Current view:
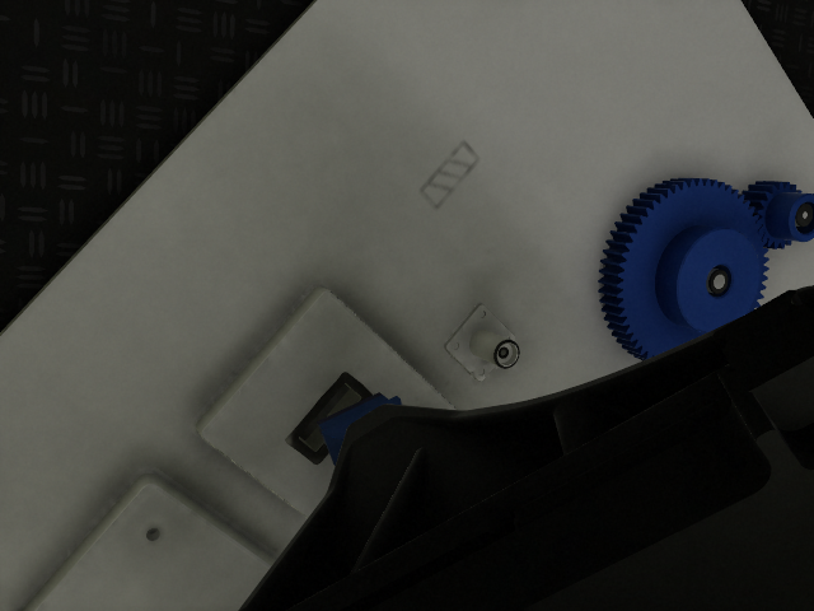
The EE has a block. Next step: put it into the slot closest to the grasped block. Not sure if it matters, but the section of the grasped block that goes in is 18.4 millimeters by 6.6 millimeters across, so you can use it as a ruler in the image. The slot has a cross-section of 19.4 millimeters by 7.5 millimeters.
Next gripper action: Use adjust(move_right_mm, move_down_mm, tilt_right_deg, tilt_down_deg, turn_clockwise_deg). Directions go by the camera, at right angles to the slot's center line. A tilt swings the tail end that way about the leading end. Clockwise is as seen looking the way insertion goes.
adjust(-2.6, 2.7, 0, -1, -27)

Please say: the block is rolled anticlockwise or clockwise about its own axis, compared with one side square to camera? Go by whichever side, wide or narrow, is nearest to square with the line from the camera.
clockwise
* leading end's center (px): (352, 417)
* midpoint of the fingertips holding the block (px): (383, 429)
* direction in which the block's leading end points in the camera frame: [-0.40, -0.19, 0.89]
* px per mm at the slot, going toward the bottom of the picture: 3.6
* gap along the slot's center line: 9.4 mm
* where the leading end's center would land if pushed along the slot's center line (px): (340, 407)
